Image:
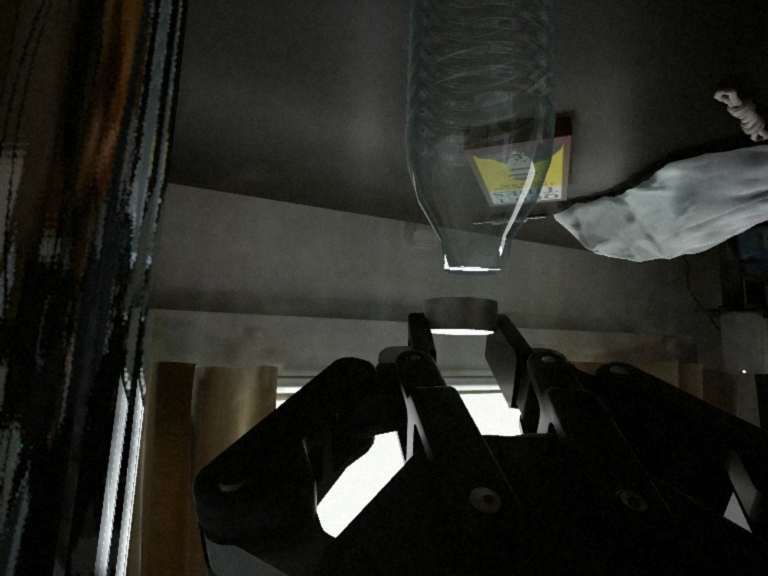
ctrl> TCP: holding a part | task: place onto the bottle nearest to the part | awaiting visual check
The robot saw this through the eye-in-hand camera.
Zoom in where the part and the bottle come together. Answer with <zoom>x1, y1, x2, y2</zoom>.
<zoom>400, 220, 560, 380</zoom>
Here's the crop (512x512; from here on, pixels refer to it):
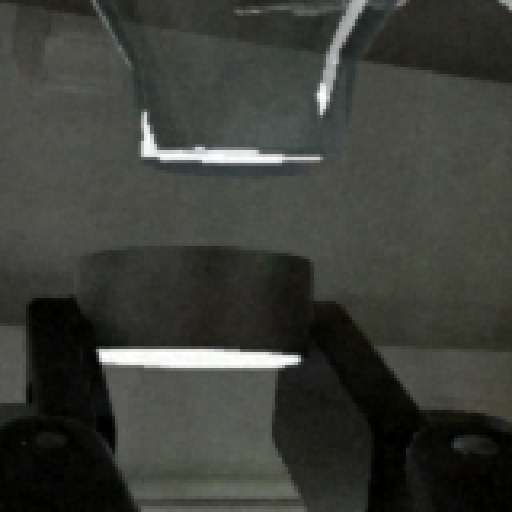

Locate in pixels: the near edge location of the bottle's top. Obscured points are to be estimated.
(243, 142)

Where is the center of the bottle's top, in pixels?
(241, 161)

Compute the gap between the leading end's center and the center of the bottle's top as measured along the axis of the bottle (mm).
13 mm

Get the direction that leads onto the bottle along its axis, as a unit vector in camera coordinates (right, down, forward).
[0.04, -0.99, 0.13]

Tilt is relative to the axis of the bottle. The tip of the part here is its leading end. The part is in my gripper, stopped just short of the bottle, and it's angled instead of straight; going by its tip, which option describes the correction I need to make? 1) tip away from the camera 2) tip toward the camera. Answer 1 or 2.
2

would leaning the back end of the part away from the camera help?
yes

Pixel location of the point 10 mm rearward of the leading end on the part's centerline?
(191, 343)

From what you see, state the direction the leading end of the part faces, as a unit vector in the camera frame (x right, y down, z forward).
[0.04, -0.98, 0.18]

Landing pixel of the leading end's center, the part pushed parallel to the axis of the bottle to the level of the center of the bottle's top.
(193, 163)

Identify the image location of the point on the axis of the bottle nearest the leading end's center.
(240, 264)

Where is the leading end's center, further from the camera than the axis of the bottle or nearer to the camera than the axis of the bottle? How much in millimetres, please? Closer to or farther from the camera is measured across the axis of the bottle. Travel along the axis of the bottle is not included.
Hard to tell from this view: somewhere between 7 mm nearer and 3 mm further. A closer look or another angle would help.

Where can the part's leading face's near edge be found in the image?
(189, 245)

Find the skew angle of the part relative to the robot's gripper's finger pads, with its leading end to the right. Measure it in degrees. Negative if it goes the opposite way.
1

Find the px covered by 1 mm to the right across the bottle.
8.1
